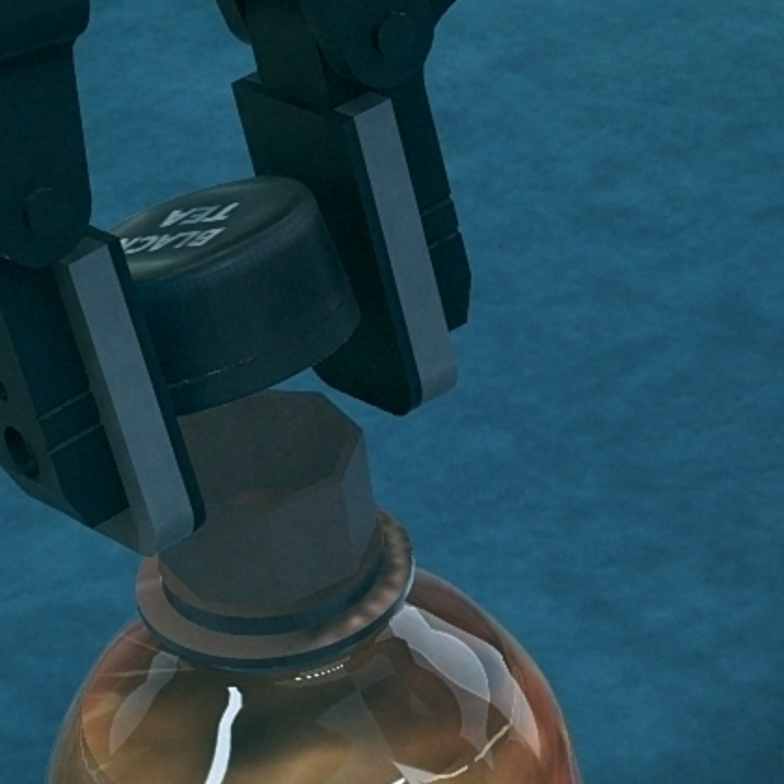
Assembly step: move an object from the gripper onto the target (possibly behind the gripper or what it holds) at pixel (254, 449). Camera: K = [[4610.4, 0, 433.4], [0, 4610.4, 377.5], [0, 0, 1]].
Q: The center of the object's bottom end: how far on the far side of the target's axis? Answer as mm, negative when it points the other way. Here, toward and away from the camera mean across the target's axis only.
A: 0
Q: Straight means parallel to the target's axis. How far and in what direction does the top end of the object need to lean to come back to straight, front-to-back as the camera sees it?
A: 17° toward the camera
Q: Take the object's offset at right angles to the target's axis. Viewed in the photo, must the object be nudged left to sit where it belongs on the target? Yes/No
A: No
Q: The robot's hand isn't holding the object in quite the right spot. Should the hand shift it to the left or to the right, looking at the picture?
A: It should shift it to the right.
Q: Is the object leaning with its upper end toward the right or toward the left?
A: Its upper end is leaning toward the left.
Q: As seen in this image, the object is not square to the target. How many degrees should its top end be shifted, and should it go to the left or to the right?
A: 11 degrees, to the right
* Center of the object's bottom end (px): [233, 360]
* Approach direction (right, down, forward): [0.11, 0.81, 0.57]
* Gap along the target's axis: 13 mm
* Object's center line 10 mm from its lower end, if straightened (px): [221, 285]
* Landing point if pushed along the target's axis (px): [248, 451]
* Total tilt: 20 degrees
